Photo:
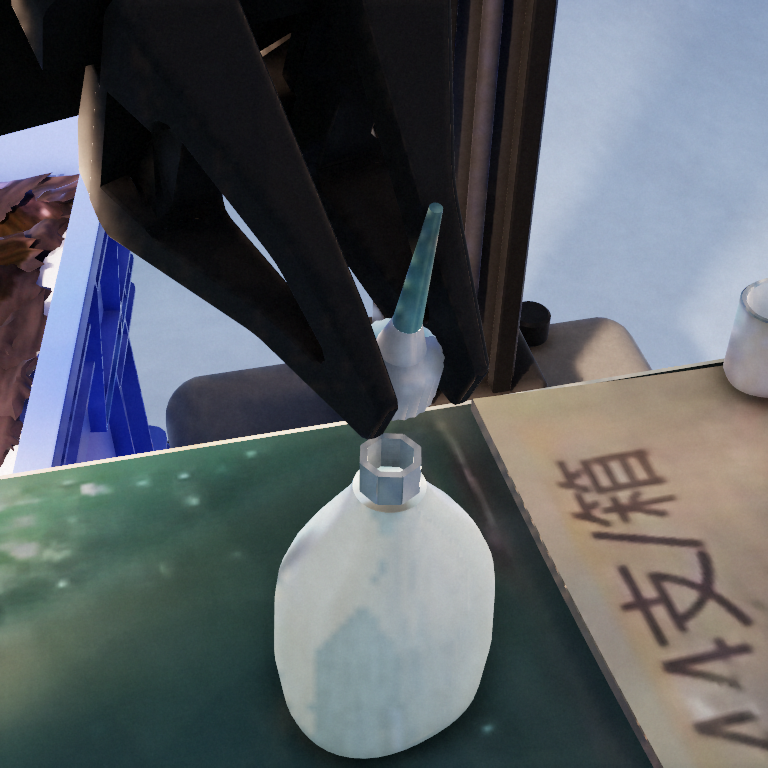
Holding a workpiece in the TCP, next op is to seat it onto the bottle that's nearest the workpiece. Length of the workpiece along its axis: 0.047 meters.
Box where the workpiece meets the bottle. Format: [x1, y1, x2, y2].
[190, 160, 620, 590]
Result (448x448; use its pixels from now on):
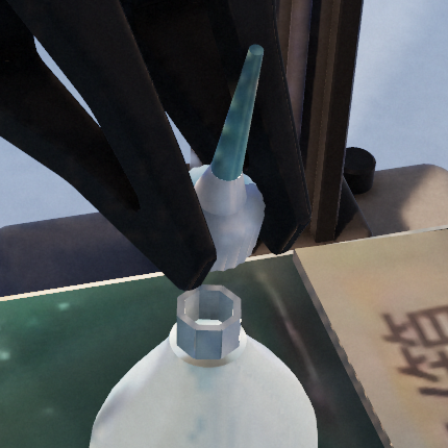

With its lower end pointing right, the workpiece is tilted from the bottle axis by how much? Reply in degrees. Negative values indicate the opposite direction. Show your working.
Lower end at (209, 234)
30 mm back along its center line: (238, 123)
If it were straight, that would be at (215, 94)
The difference has a component of 24.2 px right
At about 6.32 px/mm, that's 24.2 / 6.32 = 3.8 mm
Its back end leans asin(3.8 / 30) = 7° that way, so its lower end points left
Final answer: -7

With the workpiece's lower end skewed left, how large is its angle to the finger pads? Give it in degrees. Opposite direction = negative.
1

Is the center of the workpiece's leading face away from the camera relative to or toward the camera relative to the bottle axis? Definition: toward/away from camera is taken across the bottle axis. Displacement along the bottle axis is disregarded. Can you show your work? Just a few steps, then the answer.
Lower end at (209, 234), bottle at (209, 307)
Gap along the axis ≈ 16.3 mm
Pushed straight on, it lands at (207, 300)
Its miss has a component of 6.8 px away from the camera
Scale that way ≈ 3.9 px/mm
Offset = 6.8 / 3.9 = 1.7 mm
Final answer: away

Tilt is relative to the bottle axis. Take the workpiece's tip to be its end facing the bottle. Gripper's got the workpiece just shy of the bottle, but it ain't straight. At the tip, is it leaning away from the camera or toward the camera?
Away

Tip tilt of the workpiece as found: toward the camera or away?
As found, the tip is tilted 12° away from the camera.
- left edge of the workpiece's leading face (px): (163, 228)
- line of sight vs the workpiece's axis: 37°
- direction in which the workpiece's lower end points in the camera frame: [-0.14, 0.58, 0.80]
